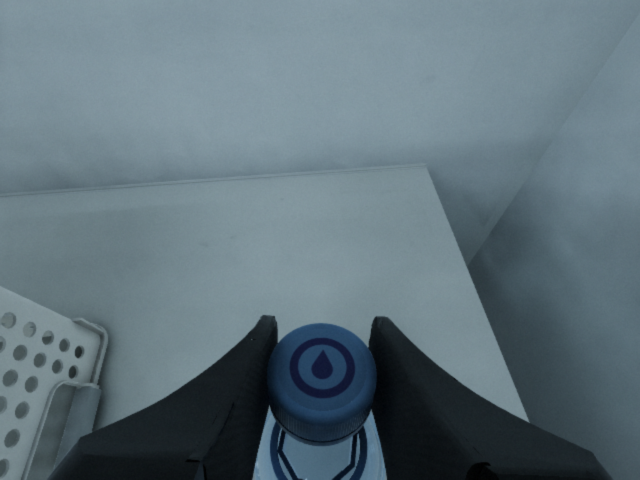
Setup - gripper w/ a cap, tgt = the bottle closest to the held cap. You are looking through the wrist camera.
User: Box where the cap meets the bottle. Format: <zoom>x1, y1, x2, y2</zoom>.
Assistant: <zoom>170, 220, 430, 480</zoom>
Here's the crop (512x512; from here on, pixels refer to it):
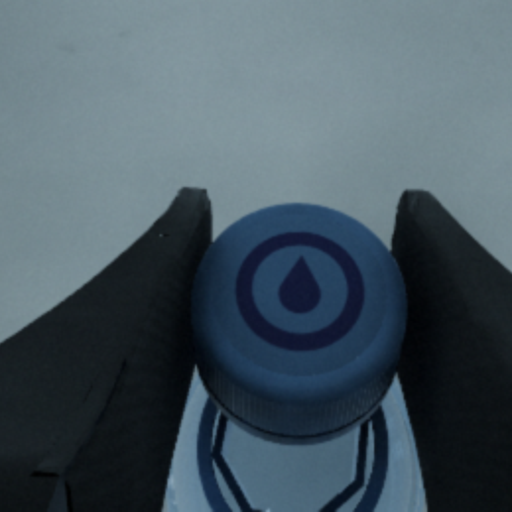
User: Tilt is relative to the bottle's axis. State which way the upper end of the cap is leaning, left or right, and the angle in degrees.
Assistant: Right, 2.4 degrees
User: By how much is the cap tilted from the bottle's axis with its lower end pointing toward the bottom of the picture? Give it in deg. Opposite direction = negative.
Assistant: +15.5
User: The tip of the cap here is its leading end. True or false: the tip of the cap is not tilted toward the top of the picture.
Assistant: True
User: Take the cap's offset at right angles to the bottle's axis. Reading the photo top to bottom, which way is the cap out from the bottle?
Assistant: Toward the top
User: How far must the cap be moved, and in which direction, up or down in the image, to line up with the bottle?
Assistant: 12 mm down
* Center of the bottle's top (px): (291, 433)
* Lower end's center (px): (296, 333)
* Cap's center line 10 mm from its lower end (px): (299, 299)
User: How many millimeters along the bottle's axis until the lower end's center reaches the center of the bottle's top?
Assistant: Unclear when looking along the axis: probably 5 to 18 mm. A side view would help.
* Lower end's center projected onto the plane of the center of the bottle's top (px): (297, 348)
